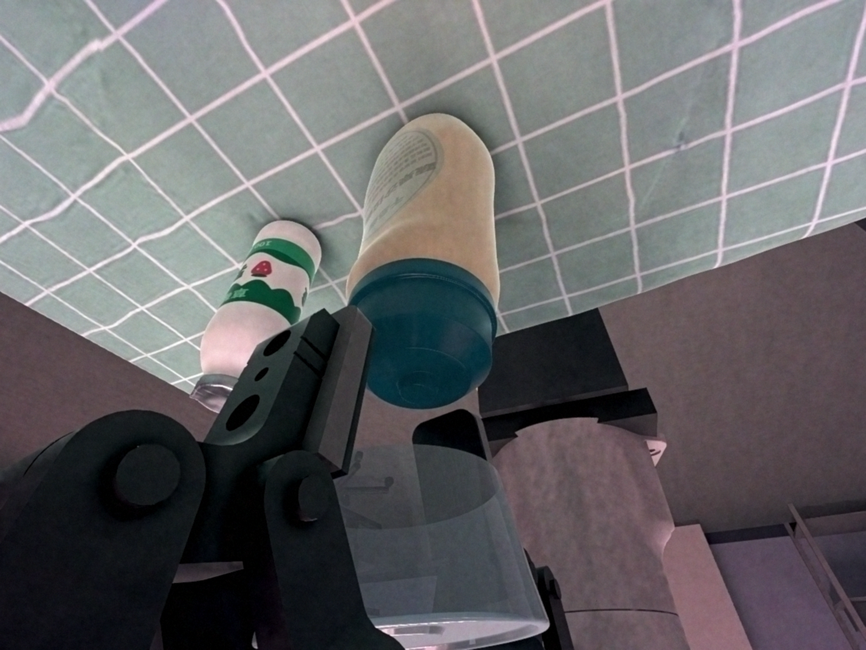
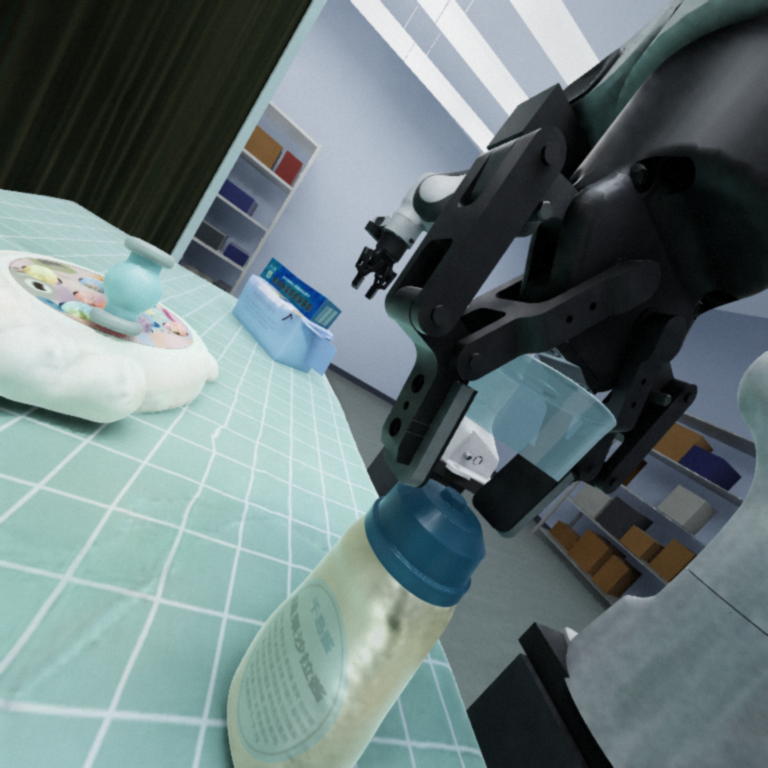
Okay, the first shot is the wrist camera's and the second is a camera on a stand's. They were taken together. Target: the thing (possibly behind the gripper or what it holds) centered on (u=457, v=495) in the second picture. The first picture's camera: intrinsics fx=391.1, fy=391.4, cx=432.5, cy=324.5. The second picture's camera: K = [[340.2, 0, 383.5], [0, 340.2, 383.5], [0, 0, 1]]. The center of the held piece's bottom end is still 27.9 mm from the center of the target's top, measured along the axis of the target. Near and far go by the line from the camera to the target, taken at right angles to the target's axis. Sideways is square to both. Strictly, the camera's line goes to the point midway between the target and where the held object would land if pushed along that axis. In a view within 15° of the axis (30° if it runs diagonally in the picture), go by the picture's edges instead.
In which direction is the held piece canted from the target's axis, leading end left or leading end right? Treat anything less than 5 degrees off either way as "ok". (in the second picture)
ok
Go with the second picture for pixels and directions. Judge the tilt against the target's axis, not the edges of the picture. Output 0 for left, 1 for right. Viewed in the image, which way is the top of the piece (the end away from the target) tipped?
0
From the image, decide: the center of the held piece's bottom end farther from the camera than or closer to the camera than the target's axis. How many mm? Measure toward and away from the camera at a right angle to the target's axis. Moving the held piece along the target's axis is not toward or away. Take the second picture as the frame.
4.9 mm closer
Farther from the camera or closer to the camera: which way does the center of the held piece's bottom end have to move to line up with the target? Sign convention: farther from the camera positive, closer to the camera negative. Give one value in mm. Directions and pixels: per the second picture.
4.9
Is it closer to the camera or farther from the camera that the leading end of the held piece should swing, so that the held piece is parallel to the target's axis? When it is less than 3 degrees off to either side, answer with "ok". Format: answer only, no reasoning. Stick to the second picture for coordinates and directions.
farther
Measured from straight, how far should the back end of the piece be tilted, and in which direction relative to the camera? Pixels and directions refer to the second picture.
5°, toward the camera
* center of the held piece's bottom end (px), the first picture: (394, 494)
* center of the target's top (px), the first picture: (418, 395)
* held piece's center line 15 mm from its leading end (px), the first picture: (395, 572)
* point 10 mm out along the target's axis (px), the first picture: (416, 428)
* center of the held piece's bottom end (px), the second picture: (497, 439)
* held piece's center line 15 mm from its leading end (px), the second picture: (521, 406)
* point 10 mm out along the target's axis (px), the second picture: (472, 476)
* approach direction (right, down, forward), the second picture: [-0.58, 0.80, 0.16]
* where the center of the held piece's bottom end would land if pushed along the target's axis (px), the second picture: (452, 495)
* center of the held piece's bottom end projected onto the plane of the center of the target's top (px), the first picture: (402, 388)
